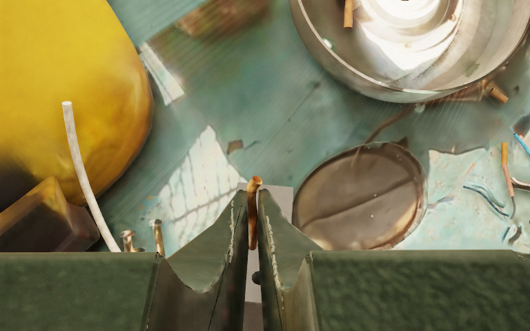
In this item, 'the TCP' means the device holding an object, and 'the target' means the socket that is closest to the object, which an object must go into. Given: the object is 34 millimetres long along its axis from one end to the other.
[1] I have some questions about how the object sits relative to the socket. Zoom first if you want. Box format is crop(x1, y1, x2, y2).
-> crop(180, 180, 320, 320)
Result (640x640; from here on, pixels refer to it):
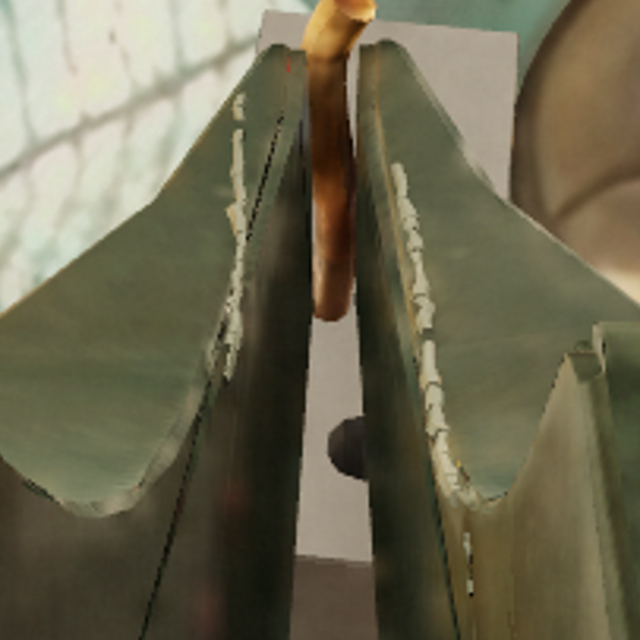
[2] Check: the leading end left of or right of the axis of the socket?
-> left
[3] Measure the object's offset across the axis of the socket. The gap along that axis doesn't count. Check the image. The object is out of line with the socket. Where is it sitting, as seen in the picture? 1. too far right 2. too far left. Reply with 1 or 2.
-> 2
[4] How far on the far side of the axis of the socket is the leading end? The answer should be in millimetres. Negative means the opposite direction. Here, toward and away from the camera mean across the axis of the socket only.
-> -3
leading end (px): [328, 306]
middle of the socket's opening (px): [369, 448]
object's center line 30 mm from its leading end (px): [329, 30]
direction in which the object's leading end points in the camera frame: [-0.02, 0.76, 0.64]
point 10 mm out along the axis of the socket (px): [373, 378]
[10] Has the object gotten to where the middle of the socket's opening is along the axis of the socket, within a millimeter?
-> no
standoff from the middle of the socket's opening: 23 mm
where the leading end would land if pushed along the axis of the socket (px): [323, 474]
